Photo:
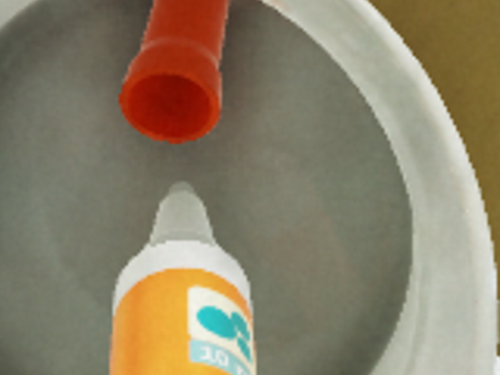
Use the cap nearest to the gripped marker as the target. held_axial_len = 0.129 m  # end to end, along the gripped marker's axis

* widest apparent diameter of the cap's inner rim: 85 px
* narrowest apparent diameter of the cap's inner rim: 61 px
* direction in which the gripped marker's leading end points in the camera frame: [-0.05, -0.33, 0.94]

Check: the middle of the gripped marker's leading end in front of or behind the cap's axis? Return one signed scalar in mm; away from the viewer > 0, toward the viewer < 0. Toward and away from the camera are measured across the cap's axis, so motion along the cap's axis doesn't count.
-3

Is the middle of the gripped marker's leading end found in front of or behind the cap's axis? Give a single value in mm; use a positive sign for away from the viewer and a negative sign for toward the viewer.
-3

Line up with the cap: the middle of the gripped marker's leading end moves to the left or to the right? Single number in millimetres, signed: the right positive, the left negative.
-4
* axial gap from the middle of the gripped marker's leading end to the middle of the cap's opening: 19 mm
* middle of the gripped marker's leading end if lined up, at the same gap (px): [149, 201]
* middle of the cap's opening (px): [169, 105]

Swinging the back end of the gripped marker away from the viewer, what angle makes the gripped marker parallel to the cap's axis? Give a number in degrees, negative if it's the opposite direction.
17
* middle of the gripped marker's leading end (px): [181, 190]
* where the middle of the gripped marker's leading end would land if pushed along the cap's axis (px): [199, 95]
